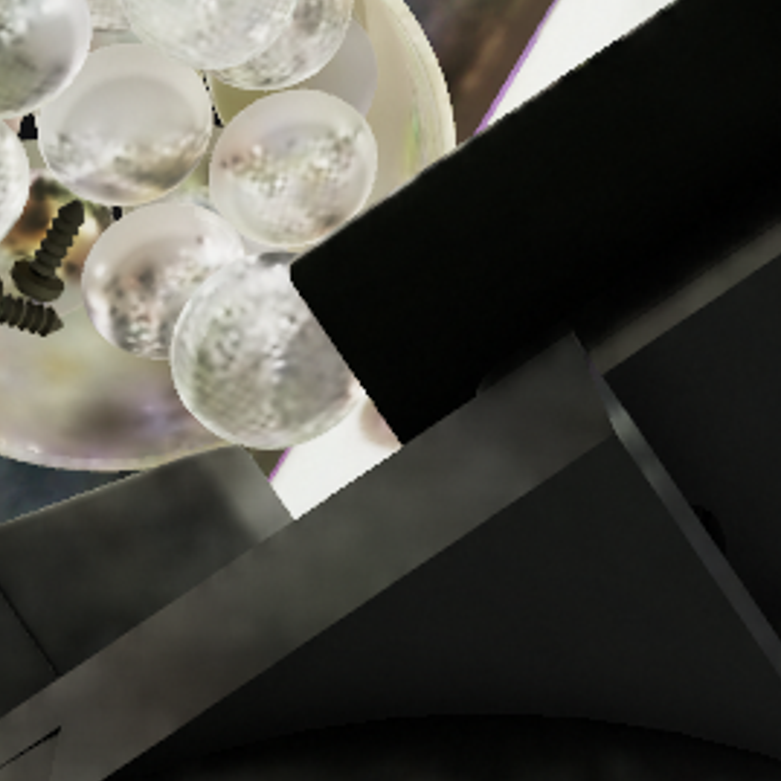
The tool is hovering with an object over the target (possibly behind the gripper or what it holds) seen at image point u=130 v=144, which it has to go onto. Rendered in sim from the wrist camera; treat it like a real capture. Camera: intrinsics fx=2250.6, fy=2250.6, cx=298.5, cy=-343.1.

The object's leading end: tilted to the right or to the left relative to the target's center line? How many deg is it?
right, 1 degree
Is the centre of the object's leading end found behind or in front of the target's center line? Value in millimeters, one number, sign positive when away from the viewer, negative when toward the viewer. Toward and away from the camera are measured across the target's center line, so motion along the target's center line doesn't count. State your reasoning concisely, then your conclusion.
Leading end at (273, 343), target at (130, 144)
Gap along the axis ≈ 31.7 mm
Pushed straight on, it lands at (210, 137)
Its miss has a component of 16.0 px away from the viewer
Scale that way ≈ 9.97 px/mm
Offset = 16.0 / 9.97 = 1.6 mm
=> 1.6
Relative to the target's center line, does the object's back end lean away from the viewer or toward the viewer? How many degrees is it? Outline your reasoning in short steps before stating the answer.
Leading end at (273, 343)
10 mm back along its center line: (292, 414)
If it were straight, that would be at (298, 424)
The difference has a component of 11.7 px toward the viewer
At about 11.76 px/mm, that's 11.7 / 11.76 = 1.0 mm
Its back end leans asin(1.0 / 10) = 6° that way, so its leading end points away from the viewer
=> toward, 6 degrees
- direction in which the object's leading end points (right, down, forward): [-0.14, -0.20, 0.97]
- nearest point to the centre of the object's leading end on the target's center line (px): (180, 353)
